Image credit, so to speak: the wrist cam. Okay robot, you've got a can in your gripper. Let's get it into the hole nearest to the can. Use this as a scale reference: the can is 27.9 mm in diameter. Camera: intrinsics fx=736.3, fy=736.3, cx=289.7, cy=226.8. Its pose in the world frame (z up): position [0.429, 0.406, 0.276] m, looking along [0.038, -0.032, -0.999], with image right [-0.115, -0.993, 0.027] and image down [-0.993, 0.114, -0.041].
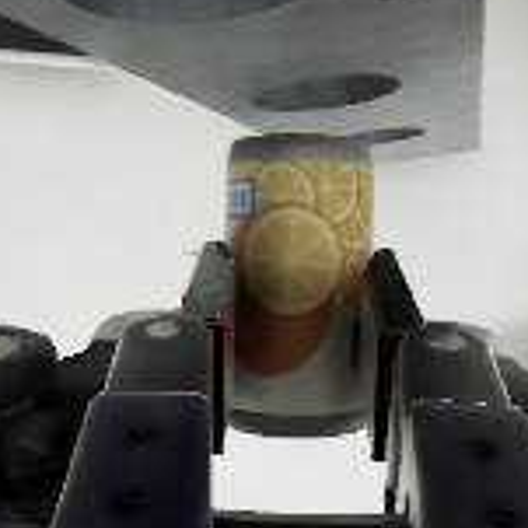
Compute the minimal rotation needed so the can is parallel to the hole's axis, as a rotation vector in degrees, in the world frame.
[0, 0, 8]
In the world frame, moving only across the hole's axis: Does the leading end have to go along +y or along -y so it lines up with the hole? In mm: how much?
6 mm -y
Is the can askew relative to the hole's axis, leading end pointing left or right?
Right
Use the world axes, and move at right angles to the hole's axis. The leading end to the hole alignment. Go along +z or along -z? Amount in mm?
Hard to tell from this view: probably between 13 mm -z and 1 mm -z. I'd look again from closer, or from another side.
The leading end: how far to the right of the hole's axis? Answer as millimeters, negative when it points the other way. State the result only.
-6
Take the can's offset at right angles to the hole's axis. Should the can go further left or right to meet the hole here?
right
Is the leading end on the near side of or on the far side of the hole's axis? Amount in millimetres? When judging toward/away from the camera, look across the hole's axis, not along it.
Can't tell exactly from this view: somewhere between 15 mm to the near side and 2 mm to the near side. I'd look again from closer, or from another side.
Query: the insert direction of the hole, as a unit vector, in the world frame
[1.00, 0.00, 0.00]
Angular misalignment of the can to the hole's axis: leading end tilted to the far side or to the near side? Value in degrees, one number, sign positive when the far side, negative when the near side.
+1
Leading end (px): (300, 145)
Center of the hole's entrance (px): (325, 94)
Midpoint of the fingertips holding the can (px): (296, 296)
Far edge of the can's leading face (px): (302, 155)
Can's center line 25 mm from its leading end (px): (297, 279)
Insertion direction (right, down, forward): [-0.12, -0.99, 0.04]
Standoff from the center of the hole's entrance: 10 mm
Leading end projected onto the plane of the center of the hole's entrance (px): (294, 94)
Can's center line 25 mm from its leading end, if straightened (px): (315, 278)
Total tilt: 8°
